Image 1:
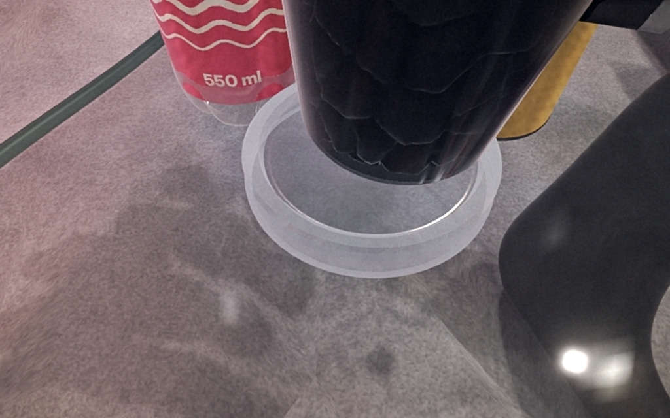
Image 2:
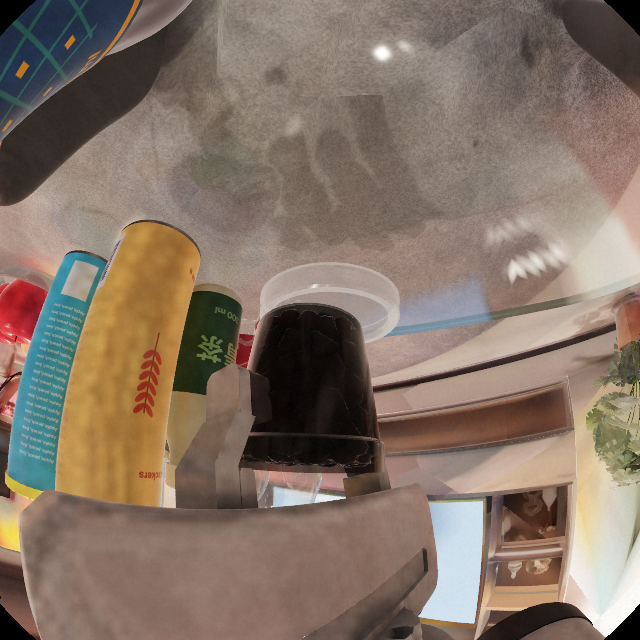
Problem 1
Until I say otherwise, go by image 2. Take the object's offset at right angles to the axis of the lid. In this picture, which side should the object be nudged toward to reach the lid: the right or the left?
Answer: It should be nudged toward the right.
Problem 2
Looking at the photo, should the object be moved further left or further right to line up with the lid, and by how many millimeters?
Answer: Further right, 9.6 mm
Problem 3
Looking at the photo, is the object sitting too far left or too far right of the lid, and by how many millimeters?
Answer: Too far left, 9.6 mm
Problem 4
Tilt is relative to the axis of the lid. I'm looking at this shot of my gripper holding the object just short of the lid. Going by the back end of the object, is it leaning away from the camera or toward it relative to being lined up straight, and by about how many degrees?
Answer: Toward the camera, 4°
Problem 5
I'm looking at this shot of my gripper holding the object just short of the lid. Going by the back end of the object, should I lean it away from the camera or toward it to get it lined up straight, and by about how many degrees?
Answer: Away from the camera, 4°
